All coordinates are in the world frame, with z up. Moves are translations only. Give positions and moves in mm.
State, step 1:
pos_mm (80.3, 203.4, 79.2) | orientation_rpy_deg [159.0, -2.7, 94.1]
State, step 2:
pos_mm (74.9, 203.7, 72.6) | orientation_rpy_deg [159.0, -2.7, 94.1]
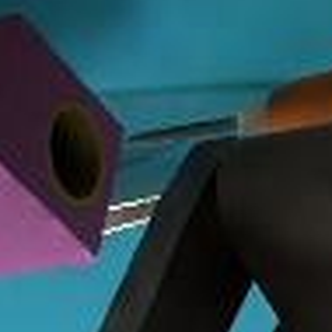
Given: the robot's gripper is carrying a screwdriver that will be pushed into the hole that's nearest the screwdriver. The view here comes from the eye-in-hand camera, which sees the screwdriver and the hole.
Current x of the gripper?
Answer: 74.9 mm
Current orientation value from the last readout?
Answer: [159.0, -2.7, 94.1]
